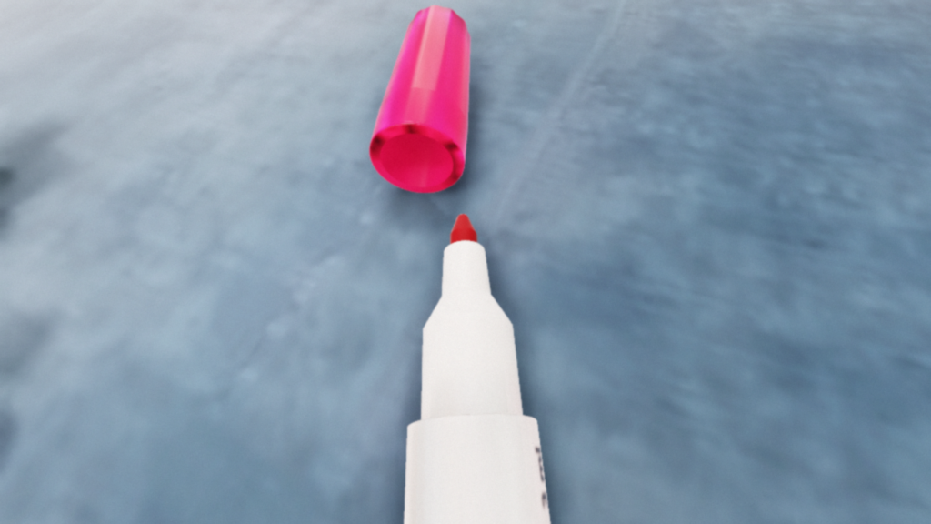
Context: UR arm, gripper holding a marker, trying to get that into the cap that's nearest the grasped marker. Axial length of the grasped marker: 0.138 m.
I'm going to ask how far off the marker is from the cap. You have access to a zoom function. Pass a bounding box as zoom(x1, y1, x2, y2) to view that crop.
zoom(300, 80, 690, 470)
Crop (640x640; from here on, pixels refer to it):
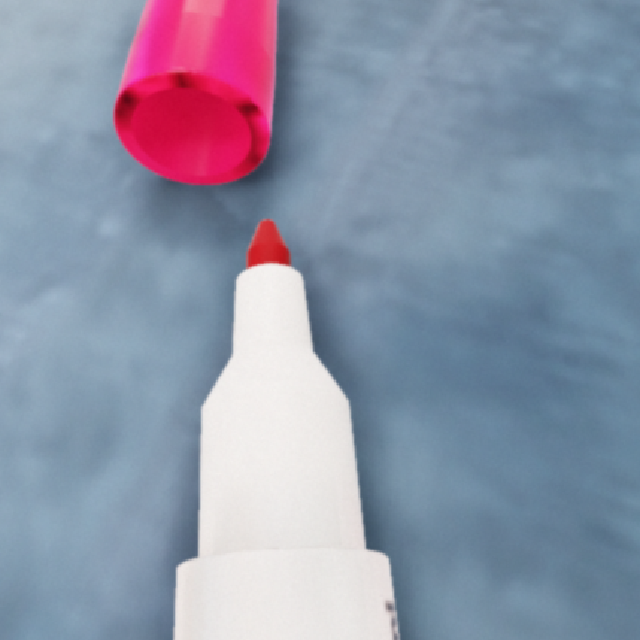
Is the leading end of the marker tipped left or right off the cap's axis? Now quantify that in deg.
Left, 6°
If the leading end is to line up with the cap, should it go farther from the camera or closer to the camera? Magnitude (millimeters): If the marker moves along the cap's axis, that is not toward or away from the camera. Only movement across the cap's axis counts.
Closer, 0.4 mm
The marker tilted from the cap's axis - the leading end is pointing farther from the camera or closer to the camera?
Farther
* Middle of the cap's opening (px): (191,135)
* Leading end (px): (266,223)
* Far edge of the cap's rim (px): (189,174)
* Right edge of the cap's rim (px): (251,144)
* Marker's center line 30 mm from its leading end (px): (281,535)
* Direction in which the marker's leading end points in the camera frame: [-0.04, -0.85, 0.52]
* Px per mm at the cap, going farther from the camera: 6.7
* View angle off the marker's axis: 52°
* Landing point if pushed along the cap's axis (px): (273,151)
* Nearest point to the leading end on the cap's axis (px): (178,207)
